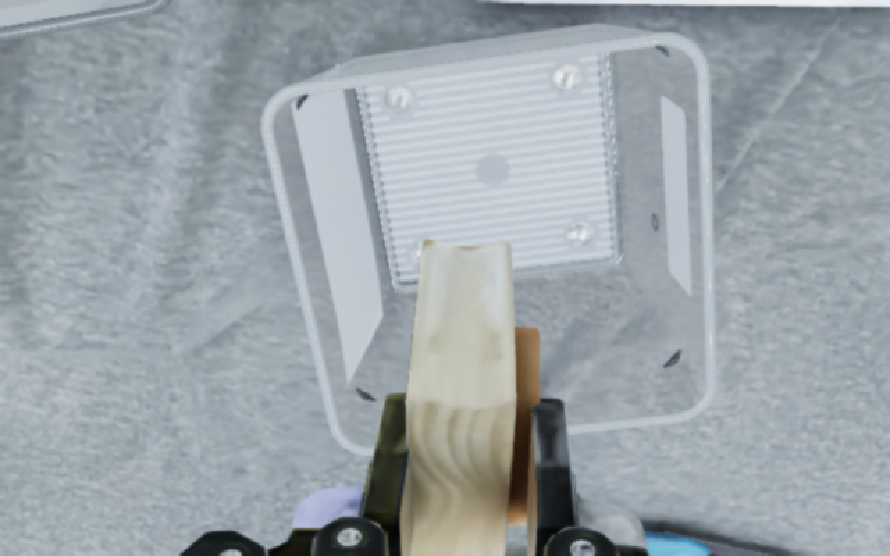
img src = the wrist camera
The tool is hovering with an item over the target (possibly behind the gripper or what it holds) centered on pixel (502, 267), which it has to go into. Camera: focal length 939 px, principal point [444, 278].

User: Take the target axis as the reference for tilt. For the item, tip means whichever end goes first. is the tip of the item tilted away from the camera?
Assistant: no
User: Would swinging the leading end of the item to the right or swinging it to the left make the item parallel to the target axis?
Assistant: left
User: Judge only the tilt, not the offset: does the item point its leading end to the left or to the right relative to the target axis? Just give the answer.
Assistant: right
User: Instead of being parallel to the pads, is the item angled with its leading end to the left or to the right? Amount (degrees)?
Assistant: left, 1°
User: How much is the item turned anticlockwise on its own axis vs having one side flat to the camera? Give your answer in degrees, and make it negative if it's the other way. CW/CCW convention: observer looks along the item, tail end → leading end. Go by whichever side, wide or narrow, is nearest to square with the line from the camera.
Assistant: +1
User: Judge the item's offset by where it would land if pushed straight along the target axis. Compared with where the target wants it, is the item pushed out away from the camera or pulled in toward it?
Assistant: Pushed out
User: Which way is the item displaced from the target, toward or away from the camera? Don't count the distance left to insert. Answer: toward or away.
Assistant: away
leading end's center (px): [463, 327]
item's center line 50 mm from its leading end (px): [457, 493]
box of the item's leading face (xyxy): [421, 238, 511, 405]
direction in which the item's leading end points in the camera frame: [0.04, -0.60, 0.80]
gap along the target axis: 10.0 mm
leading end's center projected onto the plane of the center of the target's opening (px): [463, 308]
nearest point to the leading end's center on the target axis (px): [504, 285]
